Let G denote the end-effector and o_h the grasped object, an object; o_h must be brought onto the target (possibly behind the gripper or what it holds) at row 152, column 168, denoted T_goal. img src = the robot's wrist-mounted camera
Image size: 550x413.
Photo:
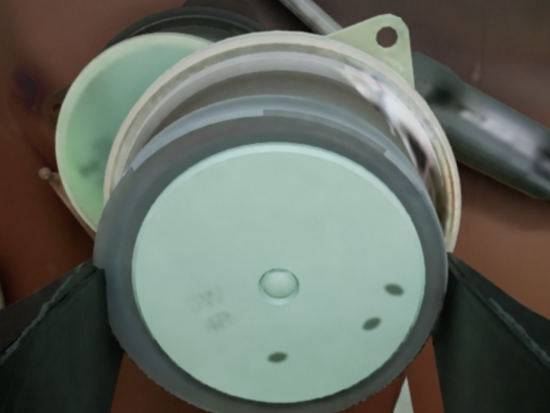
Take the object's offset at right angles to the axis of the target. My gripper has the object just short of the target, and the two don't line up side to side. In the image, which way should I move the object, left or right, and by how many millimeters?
Left, 28.5 mm
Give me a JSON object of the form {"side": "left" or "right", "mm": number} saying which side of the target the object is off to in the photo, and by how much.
{"side": "right", "mm": 28.5}
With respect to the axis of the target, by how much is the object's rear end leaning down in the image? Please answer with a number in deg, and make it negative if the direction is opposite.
13
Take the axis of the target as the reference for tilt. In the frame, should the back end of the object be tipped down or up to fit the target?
up
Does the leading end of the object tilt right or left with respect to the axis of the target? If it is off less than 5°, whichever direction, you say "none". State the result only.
none
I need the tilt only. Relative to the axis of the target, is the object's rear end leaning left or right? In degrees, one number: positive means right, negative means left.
0
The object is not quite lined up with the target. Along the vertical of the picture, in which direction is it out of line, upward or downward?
Downward
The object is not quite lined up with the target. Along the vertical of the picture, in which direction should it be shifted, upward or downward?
Upward
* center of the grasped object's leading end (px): (283, 206)
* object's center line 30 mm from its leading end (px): (278, 271)
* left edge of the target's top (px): (53, 152)
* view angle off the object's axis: 23°
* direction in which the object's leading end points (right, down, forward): [-0.01, -0.42, 0.91]
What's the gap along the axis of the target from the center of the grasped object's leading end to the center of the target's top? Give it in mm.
Unclear when looking along the axis: probably 5 to 25 mm. A side view would settle it.
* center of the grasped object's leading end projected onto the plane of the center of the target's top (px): (286, 193)
